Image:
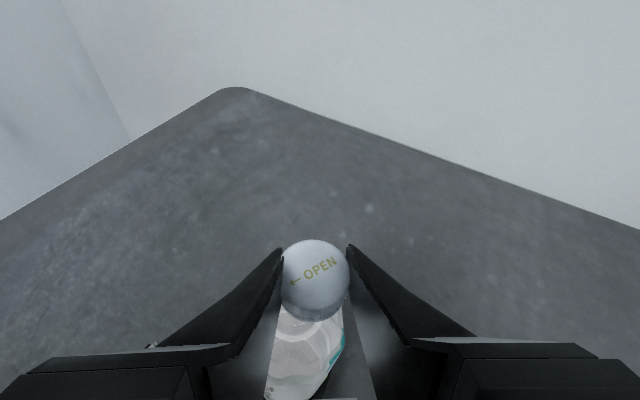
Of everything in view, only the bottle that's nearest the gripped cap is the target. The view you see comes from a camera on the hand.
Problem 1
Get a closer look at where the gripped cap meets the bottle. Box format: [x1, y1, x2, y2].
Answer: [240, 240, 380, 380]
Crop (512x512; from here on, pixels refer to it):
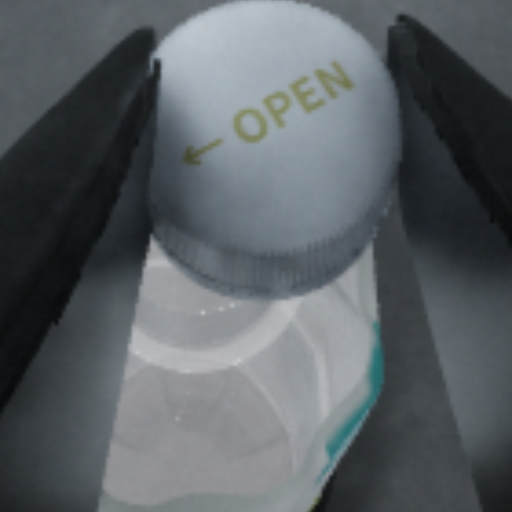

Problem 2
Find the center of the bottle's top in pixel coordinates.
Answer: (202,213)

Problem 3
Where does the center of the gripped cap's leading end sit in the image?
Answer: (263,169)

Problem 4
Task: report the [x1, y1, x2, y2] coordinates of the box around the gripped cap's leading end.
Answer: [137, 56, 390, 302]

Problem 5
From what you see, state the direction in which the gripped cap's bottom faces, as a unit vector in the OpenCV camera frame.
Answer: [-0.03, 0.64, 0.77]

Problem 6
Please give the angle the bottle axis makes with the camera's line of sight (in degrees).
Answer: 21 deg

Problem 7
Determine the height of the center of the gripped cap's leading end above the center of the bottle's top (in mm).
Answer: 15 mm

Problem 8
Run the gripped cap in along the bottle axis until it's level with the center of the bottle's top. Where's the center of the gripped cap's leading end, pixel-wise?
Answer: (256,216)

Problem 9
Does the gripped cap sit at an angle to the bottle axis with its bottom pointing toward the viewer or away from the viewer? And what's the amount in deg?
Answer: Away, 1 deg

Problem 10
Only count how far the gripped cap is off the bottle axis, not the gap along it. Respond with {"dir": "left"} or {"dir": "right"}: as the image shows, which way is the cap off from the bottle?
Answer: {"dir": "right"}

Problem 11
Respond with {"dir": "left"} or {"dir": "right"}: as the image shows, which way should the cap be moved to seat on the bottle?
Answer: {"dir": "left"}

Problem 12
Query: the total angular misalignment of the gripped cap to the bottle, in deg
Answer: 3 deg
